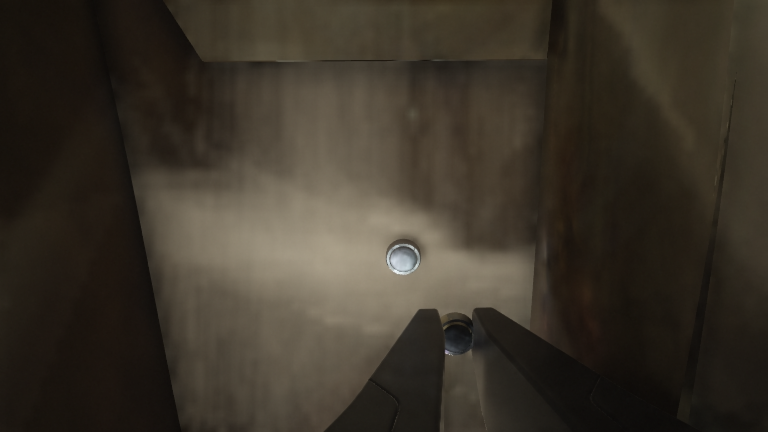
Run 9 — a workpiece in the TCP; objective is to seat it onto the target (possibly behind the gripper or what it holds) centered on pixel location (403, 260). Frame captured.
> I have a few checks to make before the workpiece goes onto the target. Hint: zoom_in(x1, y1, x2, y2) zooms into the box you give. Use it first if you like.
zoom_in(390, 200, 560, 370)
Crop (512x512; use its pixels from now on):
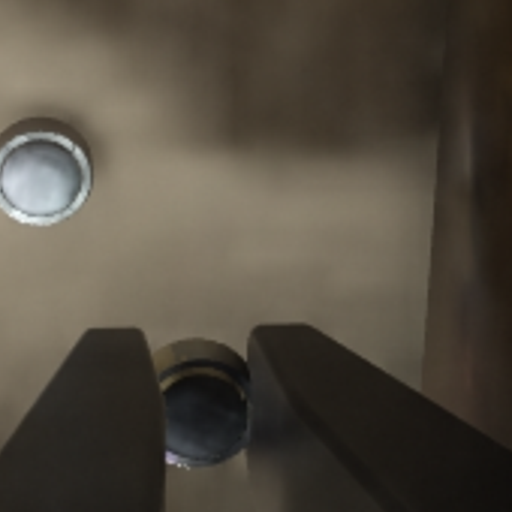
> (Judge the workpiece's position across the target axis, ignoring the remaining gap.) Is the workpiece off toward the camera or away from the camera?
away from the camera
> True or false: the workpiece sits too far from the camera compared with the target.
True
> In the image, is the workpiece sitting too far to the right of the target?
Yes
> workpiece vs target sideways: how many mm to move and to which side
9.8 mm, left
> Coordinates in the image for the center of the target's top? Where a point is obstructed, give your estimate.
(40, 181)
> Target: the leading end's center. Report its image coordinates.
(193, 393)
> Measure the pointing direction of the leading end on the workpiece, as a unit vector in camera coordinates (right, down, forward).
[0.01, -0.26, 0.97]
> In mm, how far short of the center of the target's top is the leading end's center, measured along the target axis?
20.5 mm
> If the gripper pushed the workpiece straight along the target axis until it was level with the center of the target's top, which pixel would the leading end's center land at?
(168, 260)
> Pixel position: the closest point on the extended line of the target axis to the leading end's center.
(41, 302)
